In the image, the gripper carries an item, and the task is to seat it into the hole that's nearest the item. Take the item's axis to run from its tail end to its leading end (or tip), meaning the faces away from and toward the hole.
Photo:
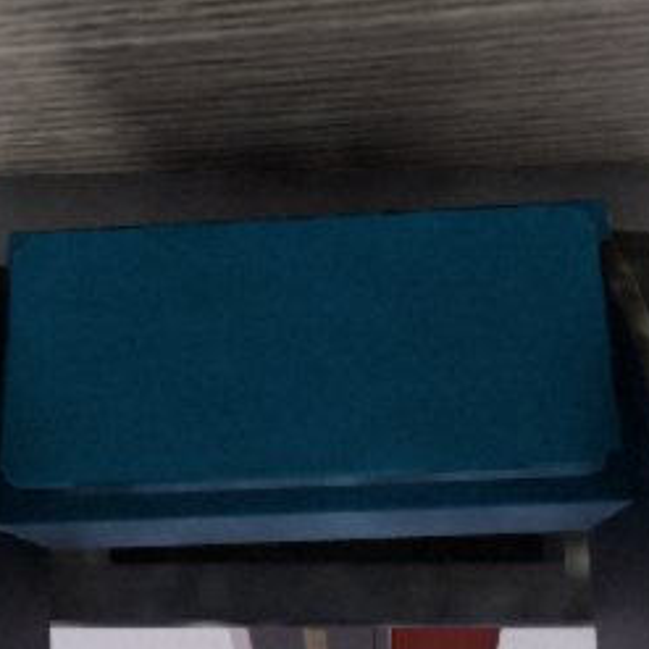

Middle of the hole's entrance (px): (321, 441)
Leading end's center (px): (316, 406)
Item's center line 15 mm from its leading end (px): (308, 369)
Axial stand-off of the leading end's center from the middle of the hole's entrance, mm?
Unclear from nearly end-on: probably 10 to 25 mm. A side view would settle it.
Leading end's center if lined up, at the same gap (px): (317, 405)
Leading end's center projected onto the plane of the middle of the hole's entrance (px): (321, 442)
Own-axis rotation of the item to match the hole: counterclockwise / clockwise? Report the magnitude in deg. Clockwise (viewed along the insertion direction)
2° clockwise
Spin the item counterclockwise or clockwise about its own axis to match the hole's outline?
Clockwise
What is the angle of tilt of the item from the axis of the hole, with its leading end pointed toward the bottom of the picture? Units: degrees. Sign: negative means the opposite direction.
+2
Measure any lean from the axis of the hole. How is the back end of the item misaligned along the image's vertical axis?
Tilted up
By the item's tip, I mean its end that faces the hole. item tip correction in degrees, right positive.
-2
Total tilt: 2°
